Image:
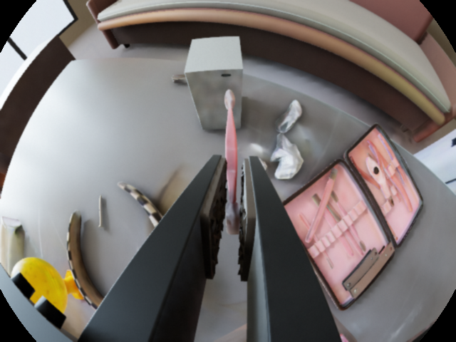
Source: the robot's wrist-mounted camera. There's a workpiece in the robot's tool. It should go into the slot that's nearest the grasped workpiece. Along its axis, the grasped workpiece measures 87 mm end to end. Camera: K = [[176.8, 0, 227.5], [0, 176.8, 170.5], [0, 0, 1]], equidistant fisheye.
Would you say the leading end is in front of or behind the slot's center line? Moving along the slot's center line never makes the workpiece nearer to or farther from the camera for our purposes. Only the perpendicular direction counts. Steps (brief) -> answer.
Leading end at (229, 90), slot at (226, 75)
Gap along the axis ≈ 23.2 mm
Pushed straight in, it lands at (228, 68)
Its miss has a component of 6.6 px toward the viewer
Scale that way ≈ 0.97 px/mm
Offset = 6.6 / 0.97 = 6.8 mm
Final answer: in front
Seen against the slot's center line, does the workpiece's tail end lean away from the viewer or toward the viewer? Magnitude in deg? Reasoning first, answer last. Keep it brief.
If it were straight, the workpiece would be seen about 46° from end-on
It's seen about 46° from end-on
Its tail end leans 46 - 46 = 0°
Final answer: 0°
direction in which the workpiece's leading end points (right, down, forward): [-0.03, -0.95, 0.31]
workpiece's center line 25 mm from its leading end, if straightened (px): (229, 121)
